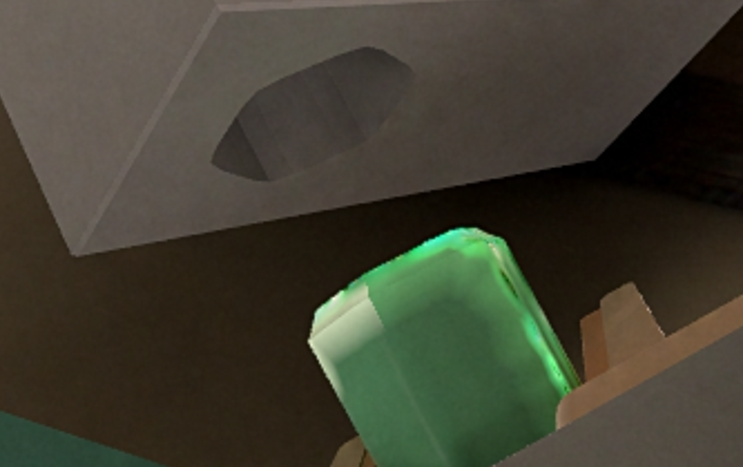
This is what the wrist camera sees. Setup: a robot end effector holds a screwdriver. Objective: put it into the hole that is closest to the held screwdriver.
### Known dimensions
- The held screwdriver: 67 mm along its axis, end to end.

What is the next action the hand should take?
Swing the screwdriver's tail end 11 deg toward the camera, pivoting on its leading end. Move the screwdriver 4 mm toward the camera. Then push it straight in.

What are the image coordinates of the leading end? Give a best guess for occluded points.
(394, 262)

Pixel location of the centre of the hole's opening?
(316, 117)

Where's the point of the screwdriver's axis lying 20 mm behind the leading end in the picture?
(479, 422)

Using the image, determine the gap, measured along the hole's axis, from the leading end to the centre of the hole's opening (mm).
18 mm

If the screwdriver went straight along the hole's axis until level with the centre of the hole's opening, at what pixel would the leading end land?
(323, 131)
